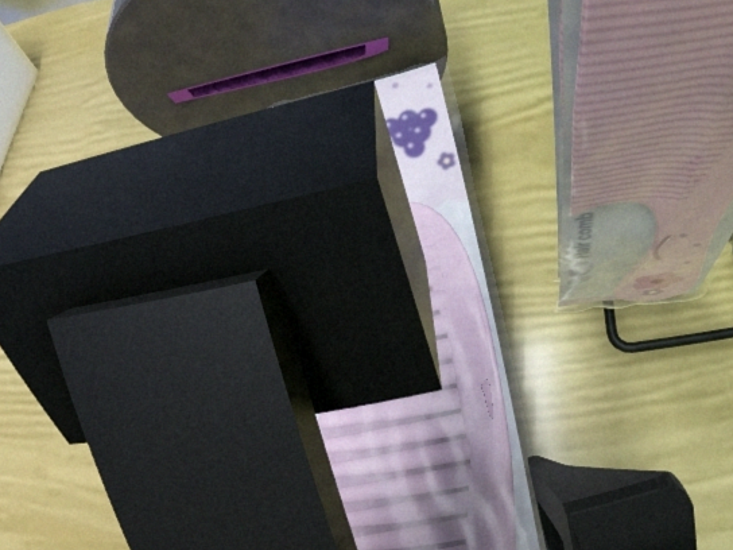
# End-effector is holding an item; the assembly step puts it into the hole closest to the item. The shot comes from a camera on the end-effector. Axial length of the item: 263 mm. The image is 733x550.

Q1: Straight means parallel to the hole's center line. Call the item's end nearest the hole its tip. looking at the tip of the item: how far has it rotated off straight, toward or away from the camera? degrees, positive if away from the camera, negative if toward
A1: -3°
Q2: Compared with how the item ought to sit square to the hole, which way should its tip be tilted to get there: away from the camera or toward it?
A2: Away from the camera
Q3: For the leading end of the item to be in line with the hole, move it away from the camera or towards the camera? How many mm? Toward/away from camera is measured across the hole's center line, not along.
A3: 5.4 mm away
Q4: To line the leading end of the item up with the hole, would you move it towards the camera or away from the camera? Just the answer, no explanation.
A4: away
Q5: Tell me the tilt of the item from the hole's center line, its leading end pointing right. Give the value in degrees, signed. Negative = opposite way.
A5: -3
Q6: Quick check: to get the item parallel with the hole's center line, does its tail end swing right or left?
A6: left
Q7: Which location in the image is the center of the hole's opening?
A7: [276, 73]
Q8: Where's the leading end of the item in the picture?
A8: [353, 81]
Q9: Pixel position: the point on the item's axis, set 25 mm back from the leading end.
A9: [364, 145]
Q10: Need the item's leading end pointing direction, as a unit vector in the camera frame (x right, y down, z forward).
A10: [-0.15, -0.85, 0.50]
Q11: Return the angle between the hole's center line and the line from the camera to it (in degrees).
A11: 51
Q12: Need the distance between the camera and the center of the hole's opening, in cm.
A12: 24.6 cm
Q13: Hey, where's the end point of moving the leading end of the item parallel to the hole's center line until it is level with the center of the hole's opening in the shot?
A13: [351, 58]
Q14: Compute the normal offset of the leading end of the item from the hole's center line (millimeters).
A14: 26.7
